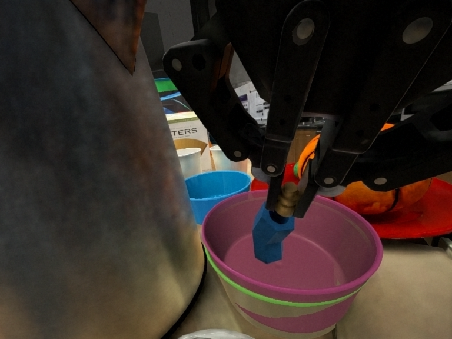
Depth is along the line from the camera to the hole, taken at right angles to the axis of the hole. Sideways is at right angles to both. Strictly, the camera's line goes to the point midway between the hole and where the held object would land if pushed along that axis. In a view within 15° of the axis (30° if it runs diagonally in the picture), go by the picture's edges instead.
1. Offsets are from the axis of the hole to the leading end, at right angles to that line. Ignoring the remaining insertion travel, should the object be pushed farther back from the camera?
Yes.

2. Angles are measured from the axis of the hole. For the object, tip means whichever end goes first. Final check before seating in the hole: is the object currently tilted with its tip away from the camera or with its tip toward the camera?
It is tilted with its tip 10.8° away from the camera.

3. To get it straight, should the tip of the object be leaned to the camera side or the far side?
Lean it 10.8° to the camera side.

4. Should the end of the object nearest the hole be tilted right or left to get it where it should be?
left

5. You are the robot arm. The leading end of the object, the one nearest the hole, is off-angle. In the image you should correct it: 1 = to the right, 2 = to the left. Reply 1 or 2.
2

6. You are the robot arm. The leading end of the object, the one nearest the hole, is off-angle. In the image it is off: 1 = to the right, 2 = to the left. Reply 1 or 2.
1
